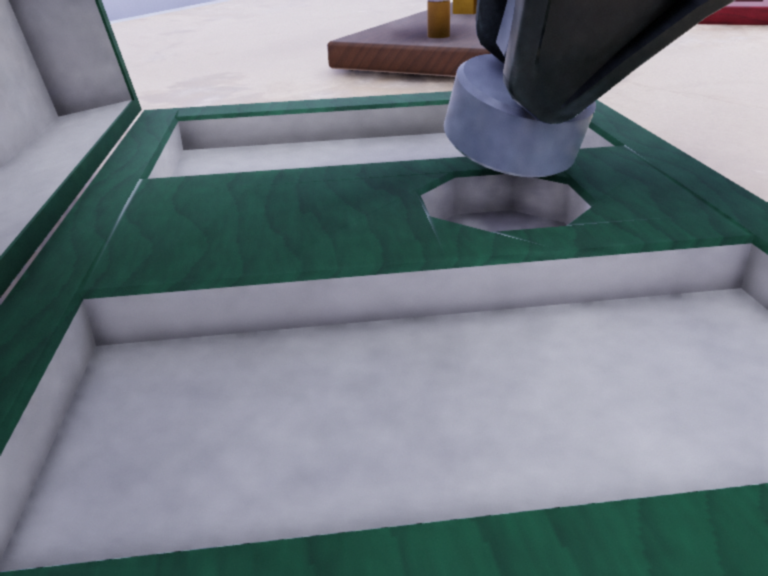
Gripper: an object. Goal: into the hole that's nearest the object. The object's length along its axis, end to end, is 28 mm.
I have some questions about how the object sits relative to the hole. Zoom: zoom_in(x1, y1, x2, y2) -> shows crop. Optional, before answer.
zoom_in(360, 0, 700, 340)
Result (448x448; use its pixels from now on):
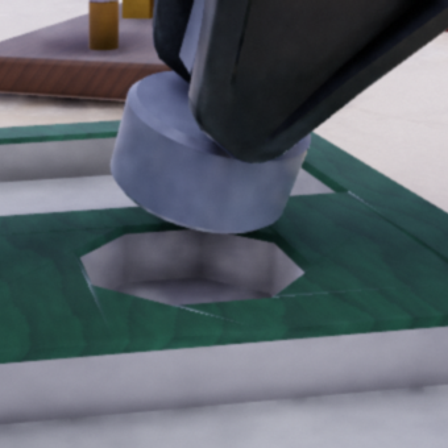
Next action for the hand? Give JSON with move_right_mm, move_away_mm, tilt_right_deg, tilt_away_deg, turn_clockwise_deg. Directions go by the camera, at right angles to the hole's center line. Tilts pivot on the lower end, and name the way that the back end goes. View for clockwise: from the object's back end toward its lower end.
{"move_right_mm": -0.4, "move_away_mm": -11.0, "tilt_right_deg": -14, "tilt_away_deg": 10, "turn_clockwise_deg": 0}
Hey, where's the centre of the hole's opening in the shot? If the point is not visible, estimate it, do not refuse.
(189, 258)
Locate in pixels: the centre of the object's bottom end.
(195, 188)
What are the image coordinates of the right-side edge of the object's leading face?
(282, 208)
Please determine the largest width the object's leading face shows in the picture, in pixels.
178 px
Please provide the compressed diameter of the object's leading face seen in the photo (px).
81 px
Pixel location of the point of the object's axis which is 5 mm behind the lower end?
(205, 157)
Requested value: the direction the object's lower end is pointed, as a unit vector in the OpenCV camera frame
[-0.17, 0.75, 0.64]
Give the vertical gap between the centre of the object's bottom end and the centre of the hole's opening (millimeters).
6.7 mm
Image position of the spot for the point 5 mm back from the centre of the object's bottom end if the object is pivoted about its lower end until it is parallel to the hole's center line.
(197, 154)
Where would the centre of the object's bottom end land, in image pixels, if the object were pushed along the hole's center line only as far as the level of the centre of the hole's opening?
(193, 232)
